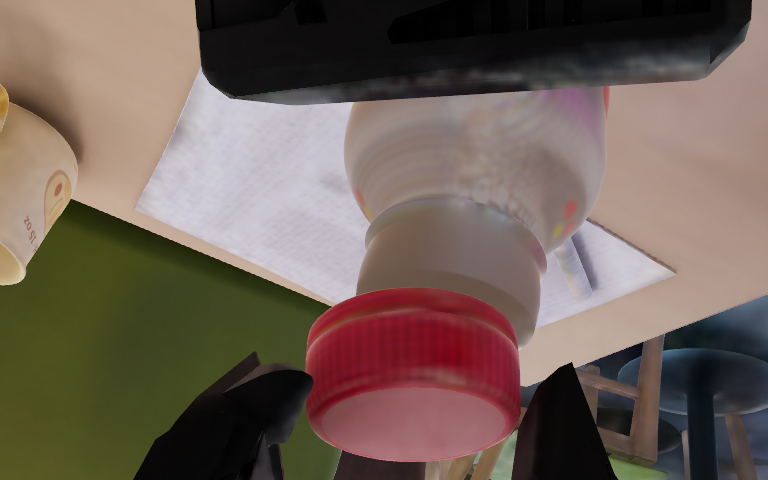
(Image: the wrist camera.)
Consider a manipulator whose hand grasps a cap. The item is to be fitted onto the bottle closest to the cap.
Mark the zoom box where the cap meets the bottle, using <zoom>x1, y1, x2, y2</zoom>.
<zoom>190, 20, 650, 480</zoom>
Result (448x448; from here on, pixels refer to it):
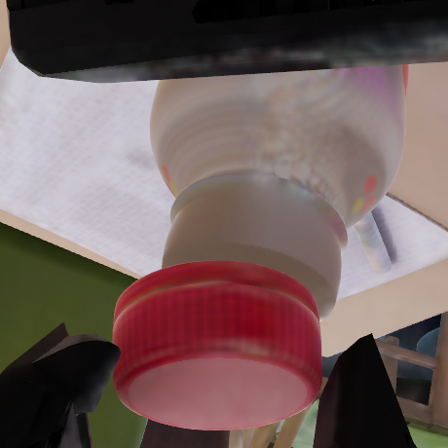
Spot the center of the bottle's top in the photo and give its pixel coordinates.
(246, 291)
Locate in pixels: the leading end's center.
(215, 315)
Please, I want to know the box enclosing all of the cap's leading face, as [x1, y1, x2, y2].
[115, 258, 317, 359]
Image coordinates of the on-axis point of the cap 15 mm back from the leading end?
(216, 384)
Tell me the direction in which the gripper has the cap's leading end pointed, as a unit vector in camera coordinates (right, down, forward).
[0.01, -0.79, 0.61]
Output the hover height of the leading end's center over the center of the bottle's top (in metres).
0.0073 m
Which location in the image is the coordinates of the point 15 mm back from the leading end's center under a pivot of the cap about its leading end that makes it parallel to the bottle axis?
(201, 384)
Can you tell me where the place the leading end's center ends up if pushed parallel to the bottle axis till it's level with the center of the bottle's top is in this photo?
(222, 284)
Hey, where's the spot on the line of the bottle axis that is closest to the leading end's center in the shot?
(240, 322)
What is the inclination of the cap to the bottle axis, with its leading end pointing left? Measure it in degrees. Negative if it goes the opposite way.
11.0
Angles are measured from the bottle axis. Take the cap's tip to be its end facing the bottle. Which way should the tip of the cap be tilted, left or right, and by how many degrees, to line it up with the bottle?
Right, 11.0 degrees
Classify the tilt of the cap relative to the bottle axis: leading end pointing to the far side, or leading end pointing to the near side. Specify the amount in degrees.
far side, 4.3°
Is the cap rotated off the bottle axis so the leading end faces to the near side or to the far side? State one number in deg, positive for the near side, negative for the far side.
-4.3
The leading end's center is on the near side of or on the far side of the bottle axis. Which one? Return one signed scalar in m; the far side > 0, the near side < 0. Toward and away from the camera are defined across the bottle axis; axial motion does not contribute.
-0.0012
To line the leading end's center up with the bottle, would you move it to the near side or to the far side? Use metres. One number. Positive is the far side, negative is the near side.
0.0012
